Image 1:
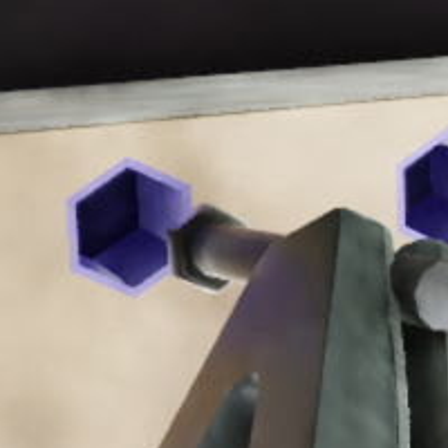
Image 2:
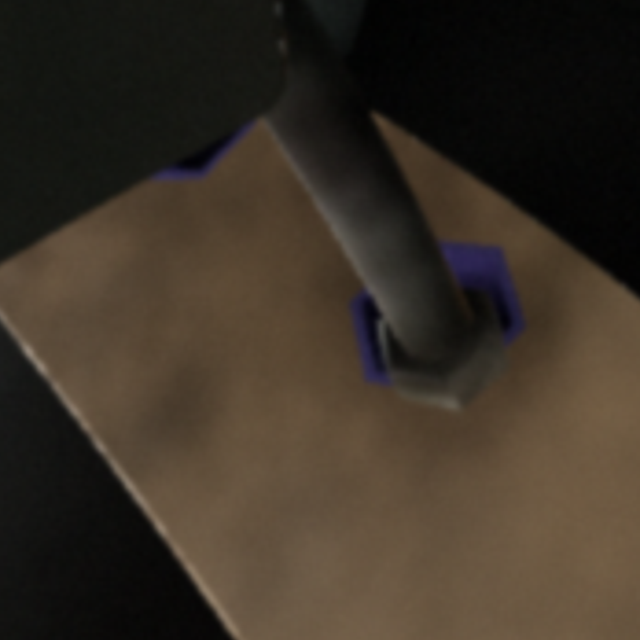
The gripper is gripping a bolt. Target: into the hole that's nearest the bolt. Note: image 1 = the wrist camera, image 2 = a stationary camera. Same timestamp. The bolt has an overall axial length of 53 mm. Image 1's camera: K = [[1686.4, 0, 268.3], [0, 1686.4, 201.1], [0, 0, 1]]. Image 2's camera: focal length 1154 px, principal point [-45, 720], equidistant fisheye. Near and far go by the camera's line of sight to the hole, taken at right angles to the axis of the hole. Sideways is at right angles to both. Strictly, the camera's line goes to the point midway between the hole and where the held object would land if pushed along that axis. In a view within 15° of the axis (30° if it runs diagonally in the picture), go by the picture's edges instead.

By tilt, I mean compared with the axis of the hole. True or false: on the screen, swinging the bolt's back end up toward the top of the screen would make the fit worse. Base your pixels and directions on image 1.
True
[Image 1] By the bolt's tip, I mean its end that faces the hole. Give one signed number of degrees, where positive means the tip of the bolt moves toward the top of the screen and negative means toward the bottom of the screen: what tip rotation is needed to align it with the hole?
6
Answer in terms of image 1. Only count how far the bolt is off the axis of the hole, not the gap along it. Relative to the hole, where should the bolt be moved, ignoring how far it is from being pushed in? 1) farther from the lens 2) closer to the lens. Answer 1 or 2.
2
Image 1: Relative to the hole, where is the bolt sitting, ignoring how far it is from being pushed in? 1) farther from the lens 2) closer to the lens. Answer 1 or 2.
1
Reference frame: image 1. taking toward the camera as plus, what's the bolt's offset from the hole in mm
-7 mm
